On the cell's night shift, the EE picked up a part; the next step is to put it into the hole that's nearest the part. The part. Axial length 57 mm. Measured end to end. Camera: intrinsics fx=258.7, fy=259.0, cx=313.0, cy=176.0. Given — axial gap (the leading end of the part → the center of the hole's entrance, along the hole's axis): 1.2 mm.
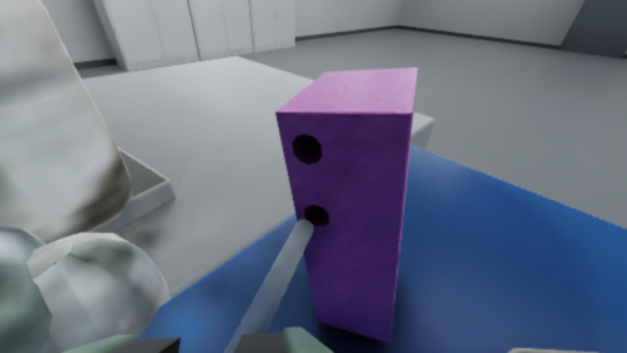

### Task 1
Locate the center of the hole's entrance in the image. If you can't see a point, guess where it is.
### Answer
[316, 215]

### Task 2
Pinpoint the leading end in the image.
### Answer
[306, 224]

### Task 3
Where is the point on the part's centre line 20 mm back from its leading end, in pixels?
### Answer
[279, 278]

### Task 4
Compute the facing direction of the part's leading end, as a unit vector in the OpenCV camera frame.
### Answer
[0.33, -0.57, 0.76]

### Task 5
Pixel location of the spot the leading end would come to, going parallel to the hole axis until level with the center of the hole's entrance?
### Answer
[307, 221]

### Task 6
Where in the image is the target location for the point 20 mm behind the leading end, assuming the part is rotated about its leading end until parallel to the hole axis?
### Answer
[278, 277]

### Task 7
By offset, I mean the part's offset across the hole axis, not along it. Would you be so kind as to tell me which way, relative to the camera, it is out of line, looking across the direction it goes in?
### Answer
Away from the camera

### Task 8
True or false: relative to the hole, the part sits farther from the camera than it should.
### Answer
True

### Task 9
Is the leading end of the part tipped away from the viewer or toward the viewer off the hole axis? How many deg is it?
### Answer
toward, 1°

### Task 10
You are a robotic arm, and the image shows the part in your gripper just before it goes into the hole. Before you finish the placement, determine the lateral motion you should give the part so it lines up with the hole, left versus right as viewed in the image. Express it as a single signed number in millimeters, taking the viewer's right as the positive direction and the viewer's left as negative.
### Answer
+1.7 mm

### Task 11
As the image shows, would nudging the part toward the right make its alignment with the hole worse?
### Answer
No
